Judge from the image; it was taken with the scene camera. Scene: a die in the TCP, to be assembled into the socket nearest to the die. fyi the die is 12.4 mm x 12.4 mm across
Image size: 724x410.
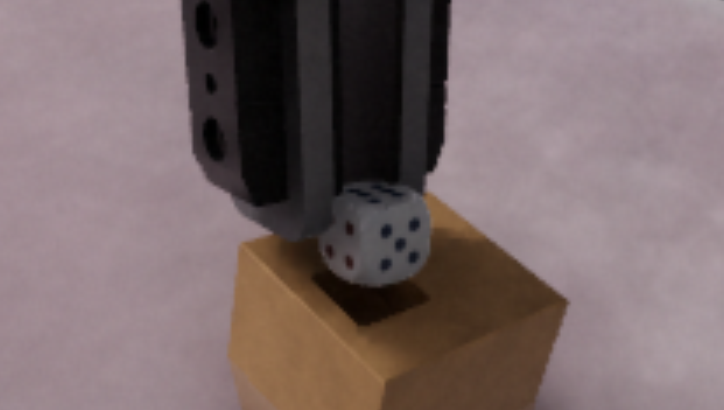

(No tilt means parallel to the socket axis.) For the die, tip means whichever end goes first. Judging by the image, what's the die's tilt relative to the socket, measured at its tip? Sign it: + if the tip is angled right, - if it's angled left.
9°
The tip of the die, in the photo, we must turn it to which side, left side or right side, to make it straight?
left
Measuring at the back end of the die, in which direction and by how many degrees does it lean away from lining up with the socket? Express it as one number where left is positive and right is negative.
+9°
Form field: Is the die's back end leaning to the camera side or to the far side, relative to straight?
The back end leans 13° to the far side.
